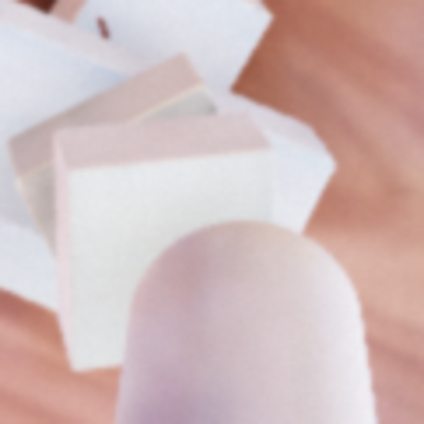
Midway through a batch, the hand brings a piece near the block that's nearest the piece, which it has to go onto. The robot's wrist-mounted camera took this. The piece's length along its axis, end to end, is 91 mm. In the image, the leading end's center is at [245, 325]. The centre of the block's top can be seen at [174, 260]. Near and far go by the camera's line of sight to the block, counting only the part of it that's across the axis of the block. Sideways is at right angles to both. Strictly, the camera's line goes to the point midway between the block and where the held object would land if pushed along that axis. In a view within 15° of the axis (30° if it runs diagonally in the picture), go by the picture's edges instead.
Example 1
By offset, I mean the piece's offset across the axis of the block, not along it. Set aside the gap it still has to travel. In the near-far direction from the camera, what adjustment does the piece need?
Move it nearer the camera.
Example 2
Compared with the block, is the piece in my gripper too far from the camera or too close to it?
It's too far from the camera.
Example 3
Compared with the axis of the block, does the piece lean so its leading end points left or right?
right
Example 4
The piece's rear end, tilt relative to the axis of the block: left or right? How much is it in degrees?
left, 14 degrees
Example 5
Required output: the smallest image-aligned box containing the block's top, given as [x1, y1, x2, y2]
[66, 148, 278, 373]
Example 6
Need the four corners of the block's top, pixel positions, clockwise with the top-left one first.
[66, 170], [278, 148], [276, 346], [70, 373]
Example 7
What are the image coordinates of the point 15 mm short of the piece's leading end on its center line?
[243, 391]
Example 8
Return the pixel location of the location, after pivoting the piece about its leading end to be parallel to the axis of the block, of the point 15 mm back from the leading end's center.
[275, 387]
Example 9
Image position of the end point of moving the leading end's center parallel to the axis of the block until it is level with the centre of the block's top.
[218, 269]
